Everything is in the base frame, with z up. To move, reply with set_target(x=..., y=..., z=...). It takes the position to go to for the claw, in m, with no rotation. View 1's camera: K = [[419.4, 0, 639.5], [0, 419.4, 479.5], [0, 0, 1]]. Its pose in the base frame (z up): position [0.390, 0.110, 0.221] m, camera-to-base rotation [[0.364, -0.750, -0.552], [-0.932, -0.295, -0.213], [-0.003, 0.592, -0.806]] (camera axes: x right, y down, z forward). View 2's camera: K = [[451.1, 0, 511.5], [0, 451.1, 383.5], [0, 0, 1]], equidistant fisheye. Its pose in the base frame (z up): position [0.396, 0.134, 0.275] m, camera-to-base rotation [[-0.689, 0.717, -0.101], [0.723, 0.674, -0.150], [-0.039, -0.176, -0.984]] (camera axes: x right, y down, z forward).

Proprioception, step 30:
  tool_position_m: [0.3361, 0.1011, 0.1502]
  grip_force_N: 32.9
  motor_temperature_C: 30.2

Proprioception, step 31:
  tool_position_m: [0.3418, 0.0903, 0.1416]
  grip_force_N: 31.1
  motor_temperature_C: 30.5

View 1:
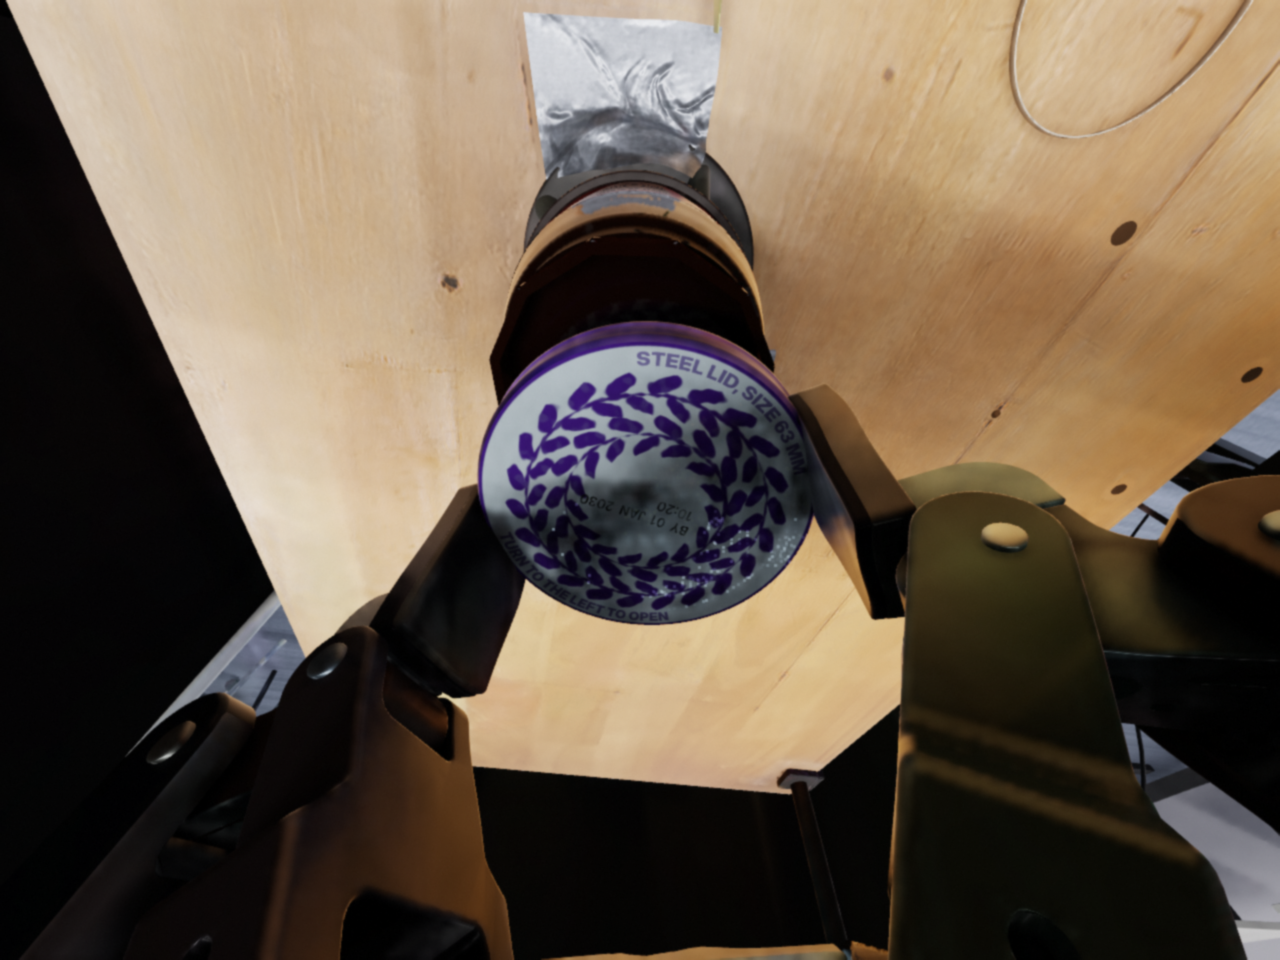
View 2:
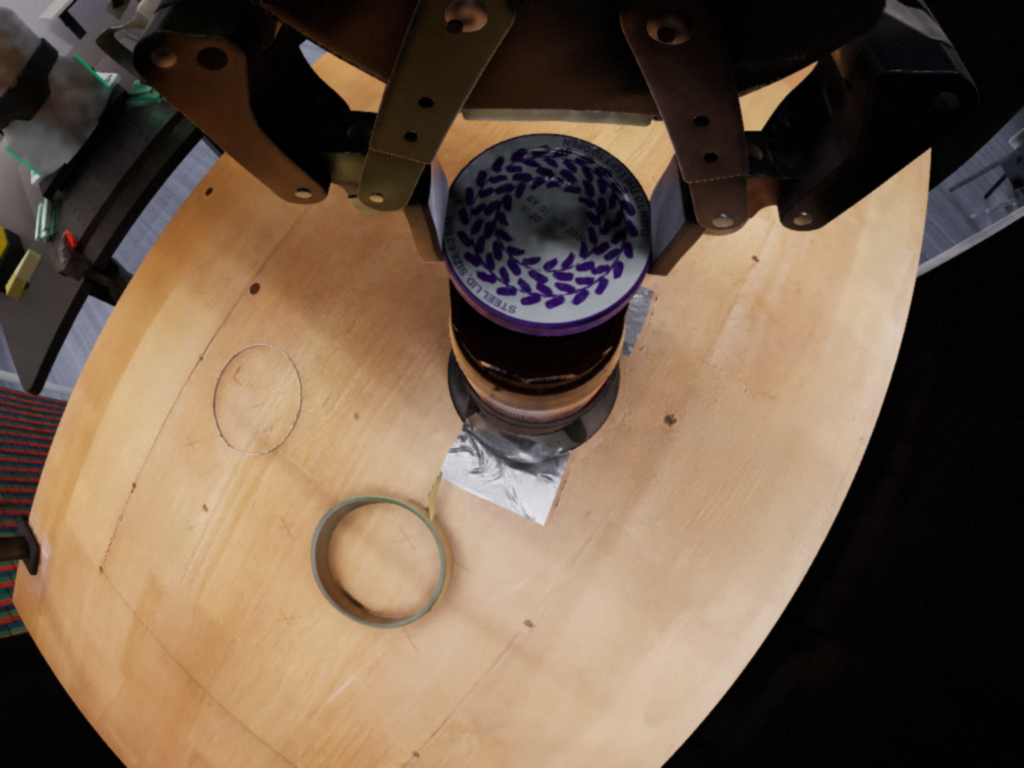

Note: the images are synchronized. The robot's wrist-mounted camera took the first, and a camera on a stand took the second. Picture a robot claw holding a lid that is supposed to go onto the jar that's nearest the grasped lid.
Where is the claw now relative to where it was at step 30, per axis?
[0.0057, -0.0108, -0.0086]
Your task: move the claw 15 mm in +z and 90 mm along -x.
set_target(x=0.2518, y=0.0903, z=0.1566)
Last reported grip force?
31.1 N
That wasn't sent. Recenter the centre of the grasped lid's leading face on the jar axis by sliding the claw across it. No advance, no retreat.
set_target(x=0.3542, y=0.0984, z=0.1416)
